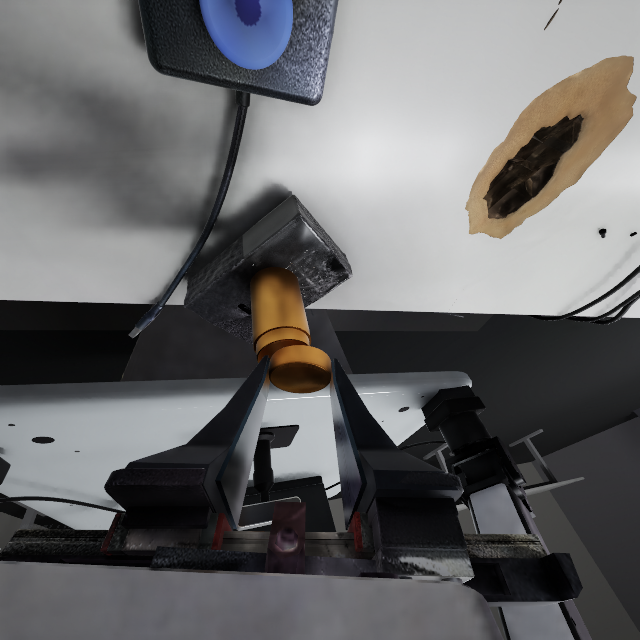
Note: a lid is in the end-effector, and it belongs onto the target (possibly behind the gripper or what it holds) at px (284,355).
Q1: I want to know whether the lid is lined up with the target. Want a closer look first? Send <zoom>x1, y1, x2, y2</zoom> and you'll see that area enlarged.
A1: <zoom>200, 290, 360, 450</zoom>
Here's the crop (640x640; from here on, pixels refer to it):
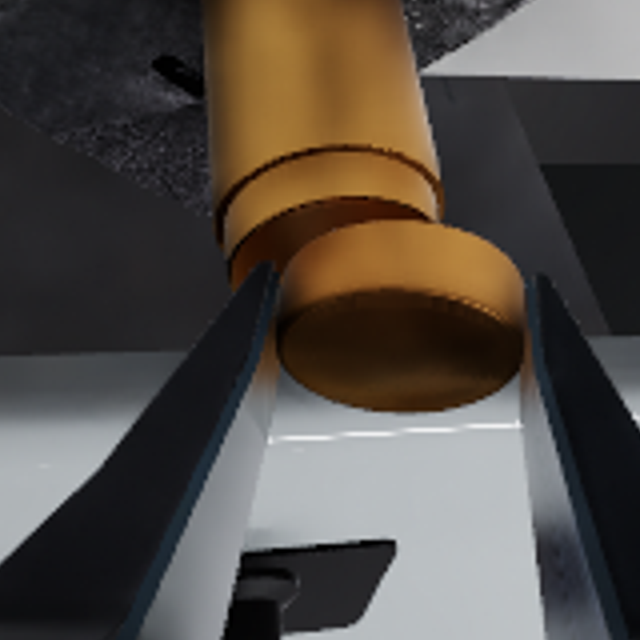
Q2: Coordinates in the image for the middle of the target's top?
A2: (338, 263)
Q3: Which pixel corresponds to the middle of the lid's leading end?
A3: (403, 292)
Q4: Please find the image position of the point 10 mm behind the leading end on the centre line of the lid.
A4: (400, 355)
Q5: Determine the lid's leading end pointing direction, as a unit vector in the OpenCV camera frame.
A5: [0.00, -0.74, 0.67]
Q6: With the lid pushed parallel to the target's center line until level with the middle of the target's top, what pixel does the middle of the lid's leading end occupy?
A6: (397, 257)
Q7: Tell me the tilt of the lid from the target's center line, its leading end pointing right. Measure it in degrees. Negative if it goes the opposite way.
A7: +11
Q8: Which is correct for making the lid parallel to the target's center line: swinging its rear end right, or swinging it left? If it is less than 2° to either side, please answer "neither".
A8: right
